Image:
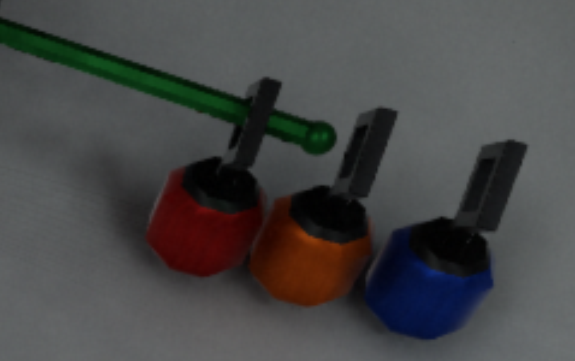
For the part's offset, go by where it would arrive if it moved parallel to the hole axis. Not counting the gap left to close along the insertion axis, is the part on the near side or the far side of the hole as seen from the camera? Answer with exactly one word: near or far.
near
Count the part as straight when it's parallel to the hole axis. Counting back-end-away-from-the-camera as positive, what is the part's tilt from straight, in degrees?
13.5 degrees
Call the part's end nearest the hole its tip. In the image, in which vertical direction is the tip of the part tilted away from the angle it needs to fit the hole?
Down
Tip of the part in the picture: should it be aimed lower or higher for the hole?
higher
